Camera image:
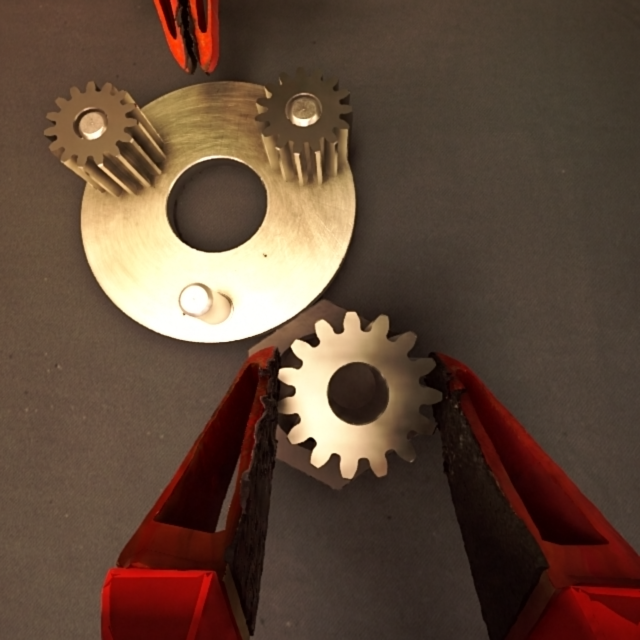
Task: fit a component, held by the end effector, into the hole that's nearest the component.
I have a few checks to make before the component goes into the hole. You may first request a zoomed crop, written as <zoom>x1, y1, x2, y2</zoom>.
<zoom>200, 200, 480, 480</zoom>
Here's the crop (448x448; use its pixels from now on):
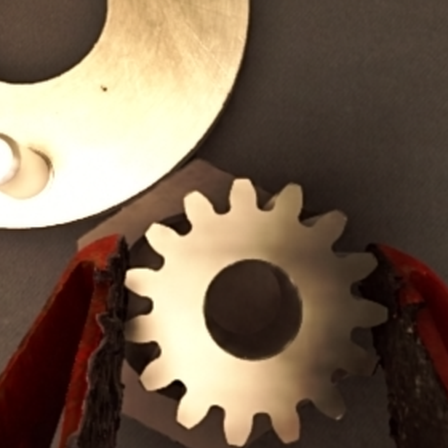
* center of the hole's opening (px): x=208, y=305
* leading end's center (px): x=243, y=295
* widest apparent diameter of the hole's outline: 199 px
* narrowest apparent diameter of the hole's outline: 194 px
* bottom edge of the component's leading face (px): x=244, y=403
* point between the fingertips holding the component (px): x=246, y=269
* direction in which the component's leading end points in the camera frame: [0.04, 0.10, 0.99]
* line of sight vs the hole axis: 3°
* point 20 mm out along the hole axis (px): x=208, y=311

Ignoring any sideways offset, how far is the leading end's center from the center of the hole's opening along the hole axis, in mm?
Unclear when looking along the axis: roughly 8 to 21 mm. A look from the side would settle it.
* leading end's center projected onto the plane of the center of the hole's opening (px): x=240, y=293
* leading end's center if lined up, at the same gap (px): x=208, y=308

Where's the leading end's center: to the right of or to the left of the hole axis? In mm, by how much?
7 mm right

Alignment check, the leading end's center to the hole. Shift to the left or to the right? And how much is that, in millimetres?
7 mm left

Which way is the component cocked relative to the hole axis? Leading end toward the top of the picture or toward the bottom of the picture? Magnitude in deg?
3° up

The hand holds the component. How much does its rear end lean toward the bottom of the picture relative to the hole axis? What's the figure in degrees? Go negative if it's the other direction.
3

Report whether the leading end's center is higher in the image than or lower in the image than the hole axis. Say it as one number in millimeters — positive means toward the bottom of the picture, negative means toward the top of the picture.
-3

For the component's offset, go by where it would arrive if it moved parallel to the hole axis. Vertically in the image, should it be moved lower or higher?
Lower
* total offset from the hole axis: 8 mm
